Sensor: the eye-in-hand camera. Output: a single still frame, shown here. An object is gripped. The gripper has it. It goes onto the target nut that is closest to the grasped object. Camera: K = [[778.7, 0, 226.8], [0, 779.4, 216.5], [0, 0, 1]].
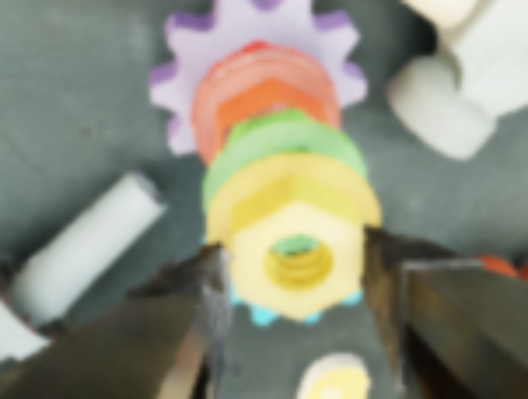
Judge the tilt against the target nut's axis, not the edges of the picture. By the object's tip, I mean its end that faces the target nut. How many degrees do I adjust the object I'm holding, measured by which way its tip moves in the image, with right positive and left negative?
-3.7°
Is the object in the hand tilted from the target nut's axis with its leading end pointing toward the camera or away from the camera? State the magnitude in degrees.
away, 7.6 degrees
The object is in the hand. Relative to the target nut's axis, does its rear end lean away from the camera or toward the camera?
toward
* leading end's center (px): (292, 227)
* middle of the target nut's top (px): (285, 193)
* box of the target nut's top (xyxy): [203, 122, 367, 256]
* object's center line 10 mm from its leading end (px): (297, 256)
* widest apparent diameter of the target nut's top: 166 px
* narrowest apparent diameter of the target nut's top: 130 px
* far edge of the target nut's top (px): (301, 252)
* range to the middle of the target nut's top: 16.3 cm
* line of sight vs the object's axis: 33.5 degrees
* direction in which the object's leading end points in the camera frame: [-0.01, -0.53, 0.85]
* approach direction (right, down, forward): [-0.10, -0.62, 0.78]
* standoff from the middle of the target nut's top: 10.8 mm
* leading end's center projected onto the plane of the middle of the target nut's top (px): (284, 194)
